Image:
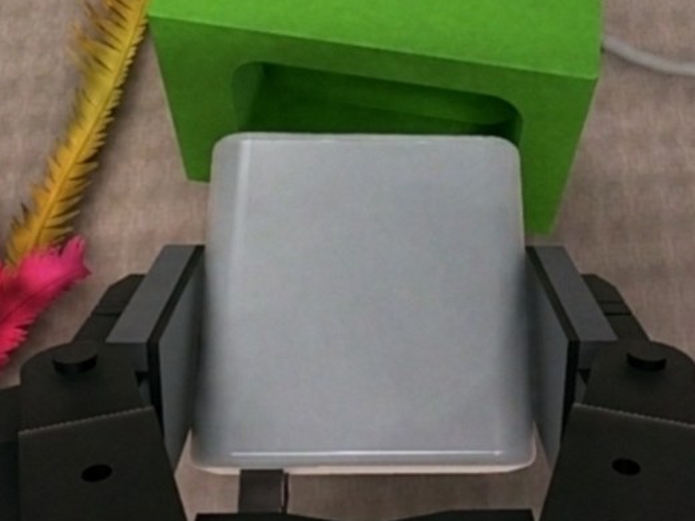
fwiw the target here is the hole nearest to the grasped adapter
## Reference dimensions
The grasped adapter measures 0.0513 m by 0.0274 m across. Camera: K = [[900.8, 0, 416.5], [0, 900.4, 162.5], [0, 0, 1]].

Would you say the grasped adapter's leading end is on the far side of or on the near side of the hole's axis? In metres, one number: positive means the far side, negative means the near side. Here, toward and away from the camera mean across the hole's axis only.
-0.0034

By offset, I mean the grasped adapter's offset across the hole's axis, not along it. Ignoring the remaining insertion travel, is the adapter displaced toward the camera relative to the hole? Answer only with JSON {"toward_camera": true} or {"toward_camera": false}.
{"toward_camera": true}

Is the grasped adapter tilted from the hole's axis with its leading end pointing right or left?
Left

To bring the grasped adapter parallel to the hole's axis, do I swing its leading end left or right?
Right

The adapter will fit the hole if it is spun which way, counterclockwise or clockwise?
counterclockwise

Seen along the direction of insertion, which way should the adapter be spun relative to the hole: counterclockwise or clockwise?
It should be spun counterclockwise.

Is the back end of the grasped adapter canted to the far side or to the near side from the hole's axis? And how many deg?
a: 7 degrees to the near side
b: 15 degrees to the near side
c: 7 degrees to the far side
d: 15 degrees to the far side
d

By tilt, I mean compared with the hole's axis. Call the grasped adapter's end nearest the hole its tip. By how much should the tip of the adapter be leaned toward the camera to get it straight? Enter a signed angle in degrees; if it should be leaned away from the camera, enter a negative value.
-15°

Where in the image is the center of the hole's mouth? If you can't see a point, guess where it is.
x=374, y=131

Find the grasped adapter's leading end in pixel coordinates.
x=367, y=160

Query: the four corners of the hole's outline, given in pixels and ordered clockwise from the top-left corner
x=226, y=56, x=528, y=100, x=506, y=199, x=242, y=159

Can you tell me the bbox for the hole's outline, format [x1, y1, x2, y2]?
[226, 56, 528, 199]

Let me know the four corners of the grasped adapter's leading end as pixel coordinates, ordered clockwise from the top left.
x=208, y=127, x=524, y=132, x=499, y=187, x=230, y=184

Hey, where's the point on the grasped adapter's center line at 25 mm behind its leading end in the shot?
x=365, y=300

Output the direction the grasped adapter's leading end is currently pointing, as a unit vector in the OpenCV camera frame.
[-0.01, -0.93, 0.36]

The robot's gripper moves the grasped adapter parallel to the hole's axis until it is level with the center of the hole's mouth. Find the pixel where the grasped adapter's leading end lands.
x=376, y=120
